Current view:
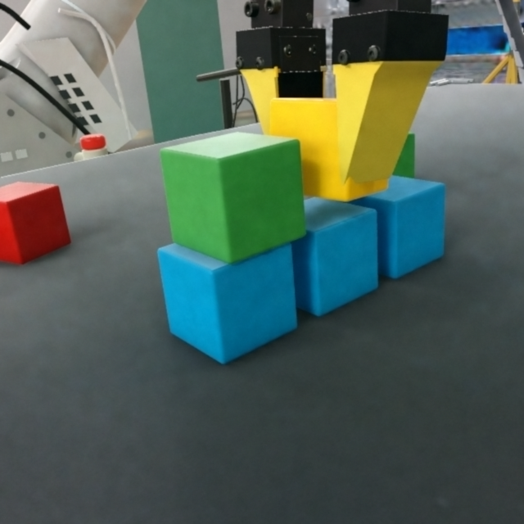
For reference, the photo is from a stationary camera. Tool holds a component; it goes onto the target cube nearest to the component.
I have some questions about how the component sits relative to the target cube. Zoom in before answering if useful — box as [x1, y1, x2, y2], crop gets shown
[180, 0, 470, 290]
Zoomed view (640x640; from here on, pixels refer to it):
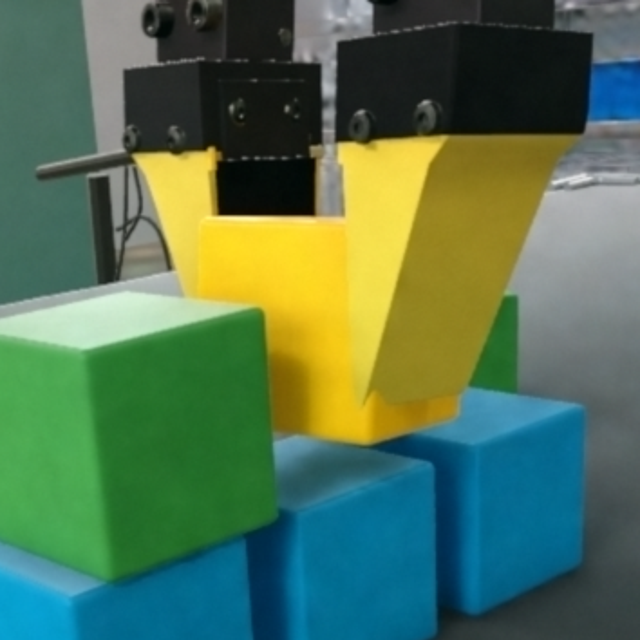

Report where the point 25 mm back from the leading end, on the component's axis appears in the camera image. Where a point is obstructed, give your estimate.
(337, 253)

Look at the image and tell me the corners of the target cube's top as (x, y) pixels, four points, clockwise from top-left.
(162, 476), (300, 431), (438, 461), (297, 514)

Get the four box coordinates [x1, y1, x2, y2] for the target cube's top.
[162, 431, 438, 514]

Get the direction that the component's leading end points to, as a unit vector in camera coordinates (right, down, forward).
[-0.02, 0.96, 0.29]

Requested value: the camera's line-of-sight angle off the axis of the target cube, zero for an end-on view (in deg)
73°

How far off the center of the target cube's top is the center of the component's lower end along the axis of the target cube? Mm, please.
7 mm

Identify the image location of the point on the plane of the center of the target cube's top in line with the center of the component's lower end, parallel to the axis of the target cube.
(330, 466)

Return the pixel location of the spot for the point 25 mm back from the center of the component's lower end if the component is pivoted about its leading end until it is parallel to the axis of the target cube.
(321, 255)

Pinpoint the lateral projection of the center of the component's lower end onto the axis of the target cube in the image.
(296, 423)

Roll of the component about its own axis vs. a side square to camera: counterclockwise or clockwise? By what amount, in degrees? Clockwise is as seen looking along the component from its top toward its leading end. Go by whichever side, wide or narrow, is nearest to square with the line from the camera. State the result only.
Clockwise, 29°

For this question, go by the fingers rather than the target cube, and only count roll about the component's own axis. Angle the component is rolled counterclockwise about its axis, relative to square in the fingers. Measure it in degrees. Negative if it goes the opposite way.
+16

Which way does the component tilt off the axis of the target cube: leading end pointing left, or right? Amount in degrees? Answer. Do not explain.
Left, 6°

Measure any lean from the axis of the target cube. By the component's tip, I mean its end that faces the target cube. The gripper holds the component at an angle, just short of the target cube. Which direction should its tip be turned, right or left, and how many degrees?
Right, 6 degrees

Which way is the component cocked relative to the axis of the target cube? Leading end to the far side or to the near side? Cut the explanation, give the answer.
Near side

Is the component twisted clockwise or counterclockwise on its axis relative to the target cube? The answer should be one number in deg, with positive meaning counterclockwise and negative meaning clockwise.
+15
